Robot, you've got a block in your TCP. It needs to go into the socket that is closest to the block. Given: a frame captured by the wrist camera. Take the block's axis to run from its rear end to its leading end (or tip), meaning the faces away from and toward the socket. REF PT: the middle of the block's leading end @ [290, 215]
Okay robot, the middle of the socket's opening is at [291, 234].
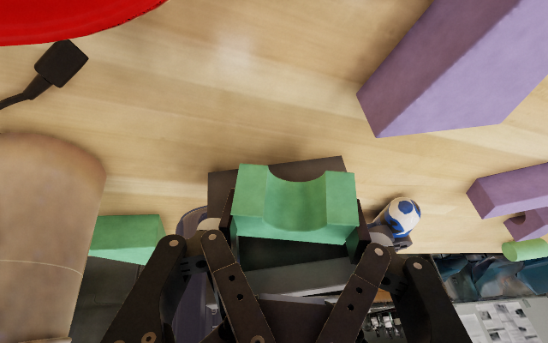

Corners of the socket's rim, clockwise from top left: [235, 215], [337, 201], [353, 255], [238, 272]
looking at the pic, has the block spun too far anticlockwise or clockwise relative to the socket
clockwise
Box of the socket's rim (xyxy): [235, 201, 353, 272]
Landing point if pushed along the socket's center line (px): [290, 218]
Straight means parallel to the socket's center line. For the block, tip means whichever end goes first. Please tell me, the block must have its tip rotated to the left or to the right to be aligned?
To the right.
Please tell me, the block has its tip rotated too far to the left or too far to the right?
Too far to the left.
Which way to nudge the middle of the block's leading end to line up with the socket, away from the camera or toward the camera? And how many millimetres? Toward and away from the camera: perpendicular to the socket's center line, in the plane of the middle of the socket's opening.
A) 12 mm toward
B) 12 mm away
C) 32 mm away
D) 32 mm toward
A
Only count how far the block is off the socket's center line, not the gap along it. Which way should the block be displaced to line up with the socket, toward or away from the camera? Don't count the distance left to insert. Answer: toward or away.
toward
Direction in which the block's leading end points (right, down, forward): [-0.03, 0.53, 0.85]
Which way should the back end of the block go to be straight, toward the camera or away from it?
Away from the camera, by 2°.
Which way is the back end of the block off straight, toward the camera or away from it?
Toward the camera, by 2°.
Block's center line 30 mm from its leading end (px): [294, 197]
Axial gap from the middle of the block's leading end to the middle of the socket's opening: 6 mm
